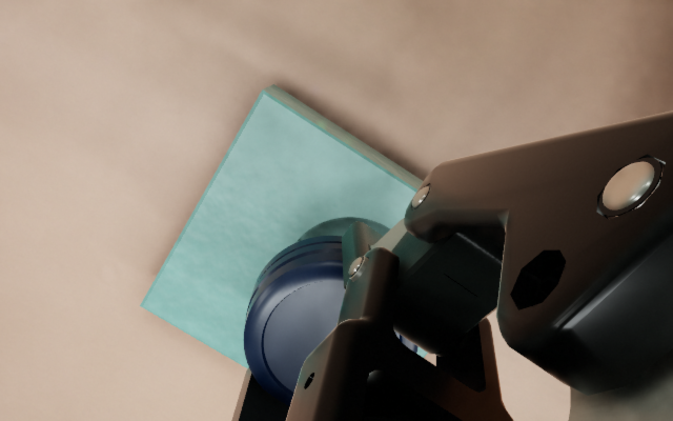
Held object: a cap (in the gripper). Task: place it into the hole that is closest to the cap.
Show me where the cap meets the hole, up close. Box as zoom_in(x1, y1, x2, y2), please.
zoom_in(200, 100, 510, 410)
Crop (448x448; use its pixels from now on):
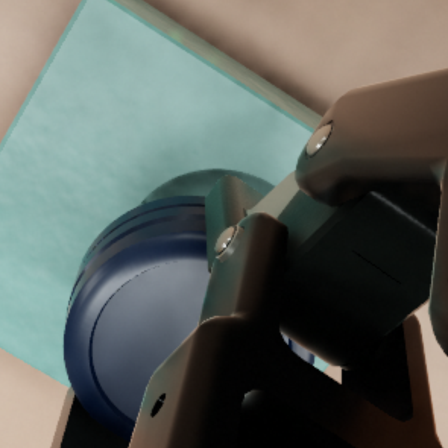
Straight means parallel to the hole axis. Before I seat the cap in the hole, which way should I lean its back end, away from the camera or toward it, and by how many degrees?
Away from the camera, by 3 degrees.
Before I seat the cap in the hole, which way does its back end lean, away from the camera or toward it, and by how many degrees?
Toward the camera, by 3 degrees.
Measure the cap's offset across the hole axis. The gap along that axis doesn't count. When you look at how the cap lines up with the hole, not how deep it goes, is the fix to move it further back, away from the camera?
Yes
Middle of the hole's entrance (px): [218, 261]
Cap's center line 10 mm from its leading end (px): [189, 325]
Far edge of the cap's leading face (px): [171, 398]
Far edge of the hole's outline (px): [203, 343]
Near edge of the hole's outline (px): [235, 170]
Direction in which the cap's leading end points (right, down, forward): [-0.05, -0.29, 0.96]
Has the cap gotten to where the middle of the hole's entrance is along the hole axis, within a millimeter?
No
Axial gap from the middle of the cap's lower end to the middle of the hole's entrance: 30.1 mm
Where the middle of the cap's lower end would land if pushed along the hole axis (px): [200, 237]
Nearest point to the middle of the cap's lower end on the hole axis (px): [209, 327]
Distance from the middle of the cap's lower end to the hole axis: 7.4 mm
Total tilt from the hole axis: 8 degrees
